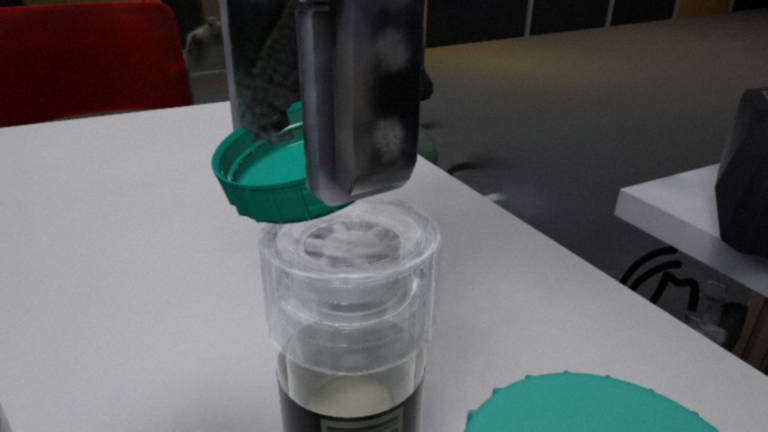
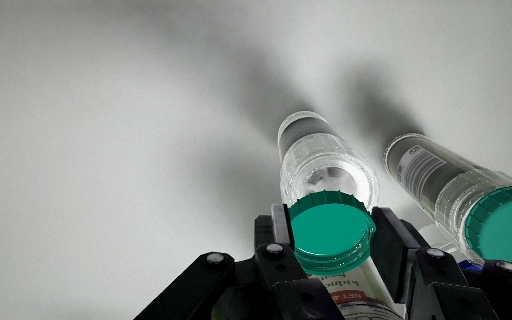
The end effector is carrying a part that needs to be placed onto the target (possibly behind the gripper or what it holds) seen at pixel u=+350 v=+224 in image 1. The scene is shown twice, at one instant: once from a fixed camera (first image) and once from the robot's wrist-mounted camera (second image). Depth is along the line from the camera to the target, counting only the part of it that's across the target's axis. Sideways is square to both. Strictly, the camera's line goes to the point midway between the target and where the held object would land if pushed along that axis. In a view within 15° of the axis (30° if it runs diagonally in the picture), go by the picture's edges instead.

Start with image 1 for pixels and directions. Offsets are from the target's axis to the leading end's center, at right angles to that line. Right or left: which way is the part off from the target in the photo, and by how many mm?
Left, 9.4 mm
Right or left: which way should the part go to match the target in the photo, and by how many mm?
Right, 9.4 mm
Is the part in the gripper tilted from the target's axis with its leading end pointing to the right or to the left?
Right
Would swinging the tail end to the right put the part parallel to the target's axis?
Yes
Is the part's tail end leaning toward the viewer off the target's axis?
Yes
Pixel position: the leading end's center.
(311, 178)
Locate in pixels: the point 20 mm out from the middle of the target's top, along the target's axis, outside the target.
(349, 150)
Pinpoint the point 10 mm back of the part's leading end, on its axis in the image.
(299, 142)
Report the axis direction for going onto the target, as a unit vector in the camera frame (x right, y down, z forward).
[-0.01, 0.89, 0.46]
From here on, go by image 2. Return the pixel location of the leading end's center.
(325, 223)
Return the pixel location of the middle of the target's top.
(331, 196)
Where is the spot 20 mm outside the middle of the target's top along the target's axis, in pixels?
(339, 213)
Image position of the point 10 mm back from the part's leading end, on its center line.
(328, 239)
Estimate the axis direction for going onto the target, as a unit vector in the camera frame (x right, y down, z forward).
[0.02, -0.27, 0.96]
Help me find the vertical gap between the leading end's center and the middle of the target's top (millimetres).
13.0 mm
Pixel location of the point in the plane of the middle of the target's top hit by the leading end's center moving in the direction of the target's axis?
(321, 211)
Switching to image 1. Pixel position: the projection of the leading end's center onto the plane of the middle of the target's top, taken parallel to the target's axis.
(313, 225)
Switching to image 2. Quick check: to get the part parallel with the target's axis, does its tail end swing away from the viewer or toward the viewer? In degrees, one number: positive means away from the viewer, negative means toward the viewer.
-14
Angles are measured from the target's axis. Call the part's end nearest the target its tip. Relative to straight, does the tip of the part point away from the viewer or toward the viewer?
toward
